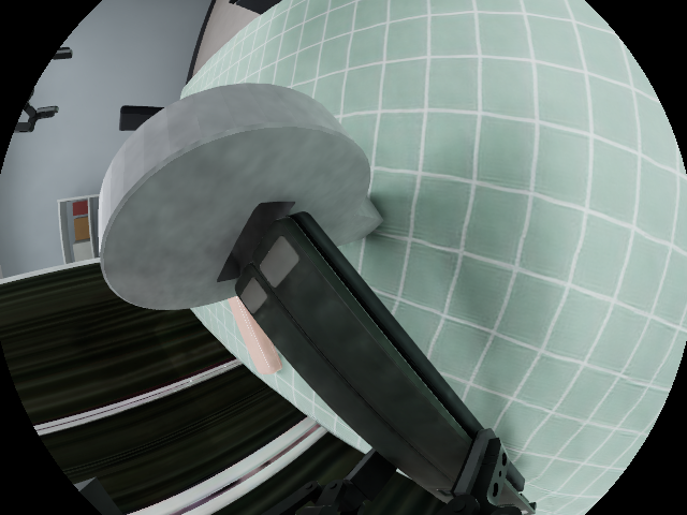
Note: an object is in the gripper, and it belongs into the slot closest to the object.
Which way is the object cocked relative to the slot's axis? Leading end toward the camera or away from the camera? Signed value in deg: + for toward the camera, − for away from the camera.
6
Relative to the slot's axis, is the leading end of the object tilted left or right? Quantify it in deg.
10° left
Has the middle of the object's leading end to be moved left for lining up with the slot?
yes
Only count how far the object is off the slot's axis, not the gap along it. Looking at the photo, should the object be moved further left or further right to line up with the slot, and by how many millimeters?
Further left, 4.6 mm
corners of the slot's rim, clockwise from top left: (258, 201), (296, 201), (243, 276), (215, 283)
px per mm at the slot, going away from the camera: 0.9
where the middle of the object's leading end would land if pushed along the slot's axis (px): (257, 245)
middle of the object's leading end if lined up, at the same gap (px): (251, 256)
